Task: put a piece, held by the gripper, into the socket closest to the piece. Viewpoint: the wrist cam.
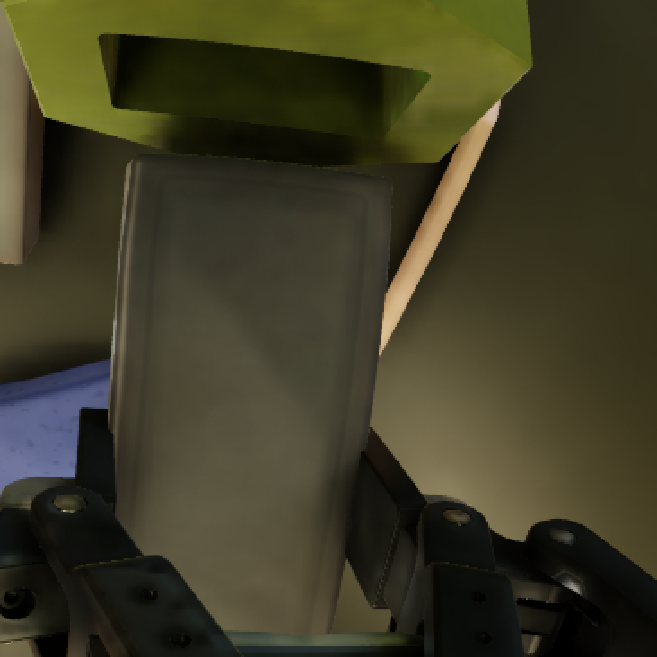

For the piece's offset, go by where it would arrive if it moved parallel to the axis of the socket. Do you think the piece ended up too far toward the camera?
No
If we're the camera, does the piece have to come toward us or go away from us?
toward us
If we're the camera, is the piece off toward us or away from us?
away from us
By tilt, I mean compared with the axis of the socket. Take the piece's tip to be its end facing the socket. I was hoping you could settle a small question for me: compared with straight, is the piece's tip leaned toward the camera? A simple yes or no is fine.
Yes
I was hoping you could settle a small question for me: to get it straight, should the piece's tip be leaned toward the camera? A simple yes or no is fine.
No
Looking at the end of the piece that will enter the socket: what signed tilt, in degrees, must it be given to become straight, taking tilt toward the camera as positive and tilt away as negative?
-14°
